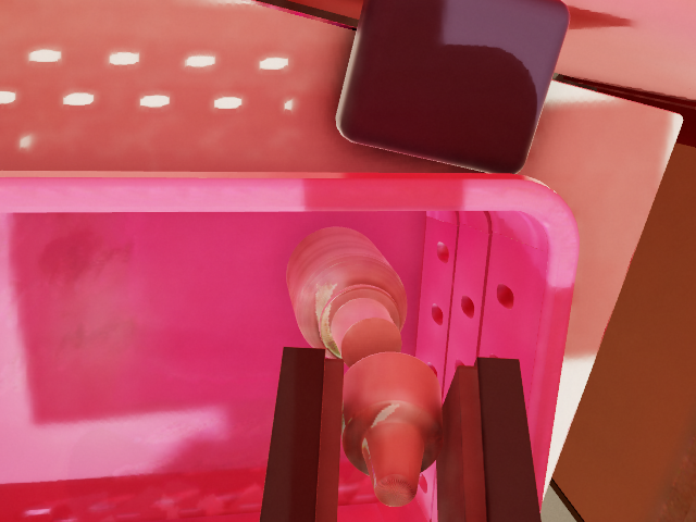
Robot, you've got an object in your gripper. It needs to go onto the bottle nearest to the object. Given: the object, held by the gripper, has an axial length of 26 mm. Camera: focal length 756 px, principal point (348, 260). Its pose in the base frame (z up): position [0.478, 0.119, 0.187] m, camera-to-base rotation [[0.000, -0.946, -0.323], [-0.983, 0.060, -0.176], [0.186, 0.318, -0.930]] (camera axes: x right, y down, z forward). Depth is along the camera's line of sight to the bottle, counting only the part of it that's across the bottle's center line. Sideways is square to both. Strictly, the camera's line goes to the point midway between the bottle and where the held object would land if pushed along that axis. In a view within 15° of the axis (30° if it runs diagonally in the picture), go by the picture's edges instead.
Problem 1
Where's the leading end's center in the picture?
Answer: (389, 392)
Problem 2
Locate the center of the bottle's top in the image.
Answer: (371, 346)
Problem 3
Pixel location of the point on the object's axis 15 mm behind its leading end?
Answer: (392, 447)
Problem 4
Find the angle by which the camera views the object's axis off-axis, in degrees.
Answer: 37
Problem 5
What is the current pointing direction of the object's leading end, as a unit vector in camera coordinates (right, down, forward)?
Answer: [0.01, -0.45, 0.89]
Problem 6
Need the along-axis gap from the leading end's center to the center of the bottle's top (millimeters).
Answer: 15.7
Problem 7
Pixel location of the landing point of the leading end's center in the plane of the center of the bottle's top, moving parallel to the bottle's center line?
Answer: (371, 356)
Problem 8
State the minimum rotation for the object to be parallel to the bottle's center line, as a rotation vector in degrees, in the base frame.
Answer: [11, 8, 0]
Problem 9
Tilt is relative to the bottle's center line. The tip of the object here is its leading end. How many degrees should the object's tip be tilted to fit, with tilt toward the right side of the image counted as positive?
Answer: -14°
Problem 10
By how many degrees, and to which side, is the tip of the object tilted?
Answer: 14° to the right
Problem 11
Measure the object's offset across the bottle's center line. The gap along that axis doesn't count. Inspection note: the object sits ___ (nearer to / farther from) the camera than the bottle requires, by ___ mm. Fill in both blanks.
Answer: Farther from, 1.9 mm
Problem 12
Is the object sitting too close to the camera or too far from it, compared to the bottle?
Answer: Too far
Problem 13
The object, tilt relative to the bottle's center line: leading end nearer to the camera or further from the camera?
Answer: Nearer
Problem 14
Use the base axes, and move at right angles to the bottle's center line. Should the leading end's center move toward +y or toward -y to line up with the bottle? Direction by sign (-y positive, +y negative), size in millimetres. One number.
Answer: 0.1
